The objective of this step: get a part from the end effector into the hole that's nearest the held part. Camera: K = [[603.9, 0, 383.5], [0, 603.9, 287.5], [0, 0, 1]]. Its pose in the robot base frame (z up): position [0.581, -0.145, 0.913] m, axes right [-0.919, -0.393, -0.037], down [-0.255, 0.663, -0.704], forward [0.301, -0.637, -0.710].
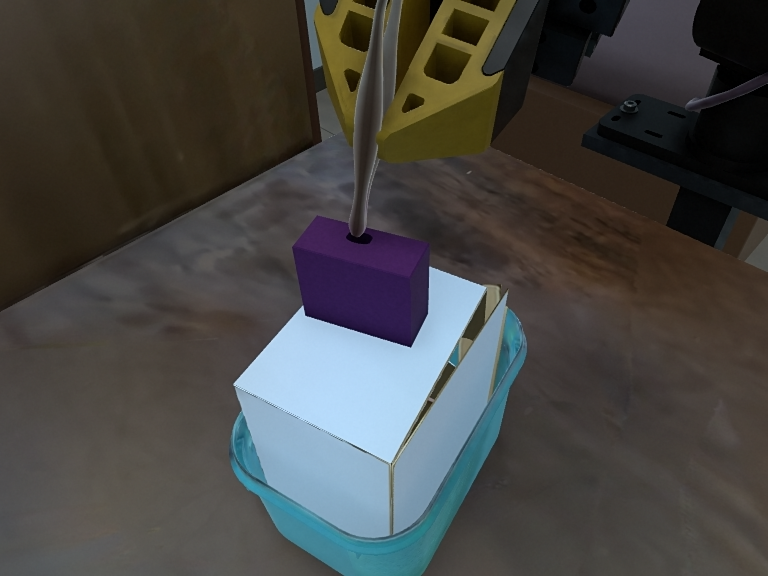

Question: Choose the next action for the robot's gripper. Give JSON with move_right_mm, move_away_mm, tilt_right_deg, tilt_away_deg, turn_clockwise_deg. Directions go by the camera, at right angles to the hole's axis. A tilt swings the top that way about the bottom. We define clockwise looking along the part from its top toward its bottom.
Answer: {"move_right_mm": 1.1, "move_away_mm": 1.4, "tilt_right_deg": -10, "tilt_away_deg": 5, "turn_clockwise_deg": 0}
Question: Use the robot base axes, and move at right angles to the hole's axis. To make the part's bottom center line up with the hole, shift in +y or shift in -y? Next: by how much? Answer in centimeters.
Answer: -y, 0.17 cm
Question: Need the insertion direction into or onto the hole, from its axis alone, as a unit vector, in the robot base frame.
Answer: [0.00, 0.00, -1.00]
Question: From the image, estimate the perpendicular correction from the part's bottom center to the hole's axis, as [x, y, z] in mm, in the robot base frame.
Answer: [-0.3, -1.7, 0.0]
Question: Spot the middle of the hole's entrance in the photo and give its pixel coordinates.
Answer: [359, 237]
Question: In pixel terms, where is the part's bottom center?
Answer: [355, 234]
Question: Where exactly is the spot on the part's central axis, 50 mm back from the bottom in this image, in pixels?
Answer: [373, 112]
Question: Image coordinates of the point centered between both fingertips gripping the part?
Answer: [365, 144]
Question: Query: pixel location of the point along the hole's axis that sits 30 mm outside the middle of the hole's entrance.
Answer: [353, 167]
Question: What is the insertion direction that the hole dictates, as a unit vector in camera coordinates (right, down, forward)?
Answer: [0.04, 0.70, 0.71]
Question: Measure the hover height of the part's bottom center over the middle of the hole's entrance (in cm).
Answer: 0.28 cm
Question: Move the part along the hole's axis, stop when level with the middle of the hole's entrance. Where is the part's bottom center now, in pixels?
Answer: [356, 240]
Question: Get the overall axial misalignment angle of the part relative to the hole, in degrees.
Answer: 11°
